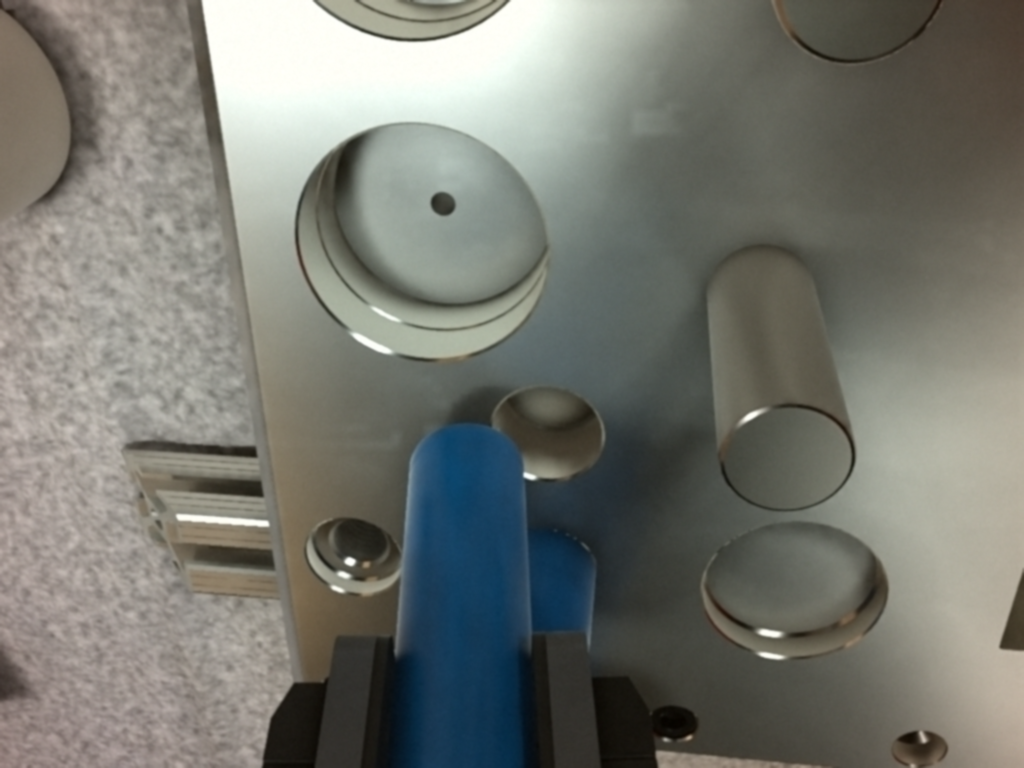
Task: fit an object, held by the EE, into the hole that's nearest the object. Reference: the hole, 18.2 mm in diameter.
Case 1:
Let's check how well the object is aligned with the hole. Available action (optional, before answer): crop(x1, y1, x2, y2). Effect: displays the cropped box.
crop(150, 178, 740, 768)
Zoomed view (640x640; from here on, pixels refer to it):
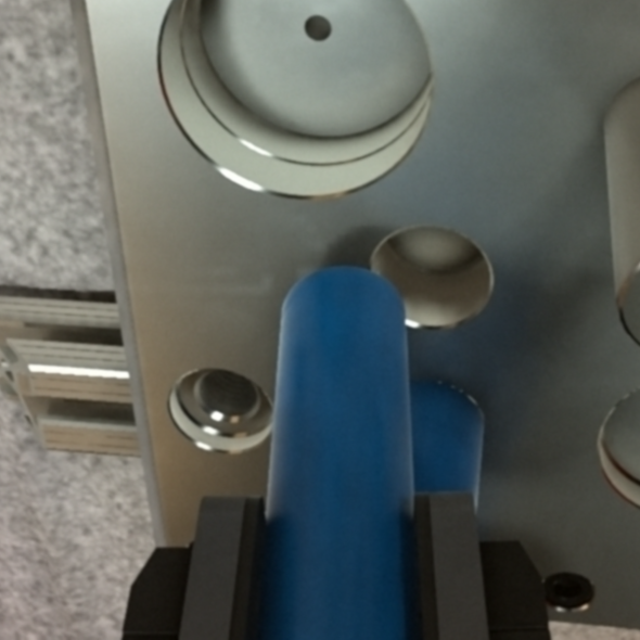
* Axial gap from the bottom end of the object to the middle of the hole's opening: 10.5 mm
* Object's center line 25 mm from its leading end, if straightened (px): [312, 422]
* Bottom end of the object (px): [344, 310]
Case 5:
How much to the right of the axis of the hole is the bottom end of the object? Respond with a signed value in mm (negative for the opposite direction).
-11.5
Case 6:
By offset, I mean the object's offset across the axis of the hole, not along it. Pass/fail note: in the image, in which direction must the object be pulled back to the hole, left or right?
Right
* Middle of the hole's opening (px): [430, 278]
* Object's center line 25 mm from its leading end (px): [341, 440]
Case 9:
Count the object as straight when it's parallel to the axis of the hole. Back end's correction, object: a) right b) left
b
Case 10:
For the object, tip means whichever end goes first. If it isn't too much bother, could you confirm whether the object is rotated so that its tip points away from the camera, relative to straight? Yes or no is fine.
No
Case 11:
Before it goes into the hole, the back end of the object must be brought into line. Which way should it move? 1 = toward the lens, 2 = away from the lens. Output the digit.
1
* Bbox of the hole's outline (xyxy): [371, 226, 490, 327]
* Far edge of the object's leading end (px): [334, 354]
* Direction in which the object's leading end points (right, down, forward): [-0.02, -0.62, 0.79]
